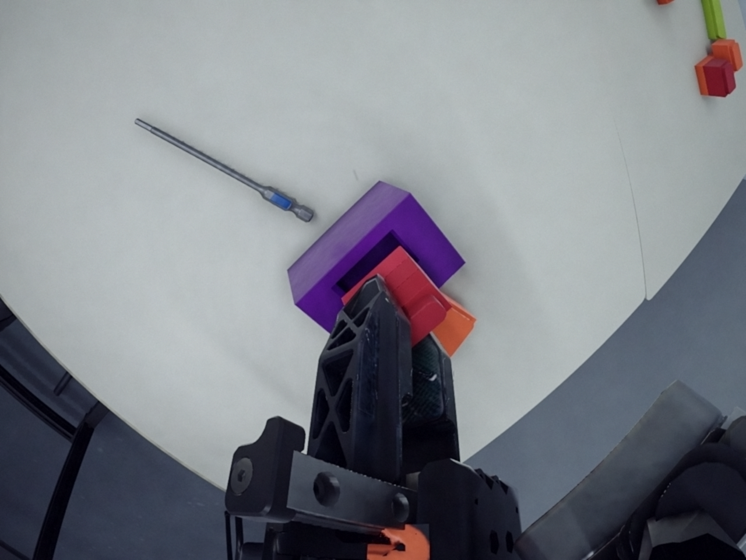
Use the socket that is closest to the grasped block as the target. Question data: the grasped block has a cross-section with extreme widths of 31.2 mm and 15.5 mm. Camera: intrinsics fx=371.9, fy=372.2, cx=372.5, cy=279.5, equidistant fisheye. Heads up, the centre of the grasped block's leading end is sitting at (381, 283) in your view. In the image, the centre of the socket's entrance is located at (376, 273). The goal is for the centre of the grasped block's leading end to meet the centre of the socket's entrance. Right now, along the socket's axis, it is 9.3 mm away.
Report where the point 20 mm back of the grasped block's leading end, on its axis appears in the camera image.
(398, 311)
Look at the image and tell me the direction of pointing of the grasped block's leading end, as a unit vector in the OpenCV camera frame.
[-0.28, -0.49, 0.82]
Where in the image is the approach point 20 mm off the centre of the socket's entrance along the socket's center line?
(391, 292)
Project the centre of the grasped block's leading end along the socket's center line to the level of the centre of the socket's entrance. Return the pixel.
(375, 275)
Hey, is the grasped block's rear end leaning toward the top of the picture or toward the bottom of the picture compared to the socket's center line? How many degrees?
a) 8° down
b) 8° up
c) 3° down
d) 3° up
a
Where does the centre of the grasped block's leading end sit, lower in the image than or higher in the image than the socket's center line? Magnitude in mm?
Lower, 0.6 mm
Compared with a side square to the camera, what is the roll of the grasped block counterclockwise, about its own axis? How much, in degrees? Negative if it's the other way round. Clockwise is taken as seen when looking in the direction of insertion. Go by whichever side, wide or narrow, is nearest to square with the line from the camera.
13
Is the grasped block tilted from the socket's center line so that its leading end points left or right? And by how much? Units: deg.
0°
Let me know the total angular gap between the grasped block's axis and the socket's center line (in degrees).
8°
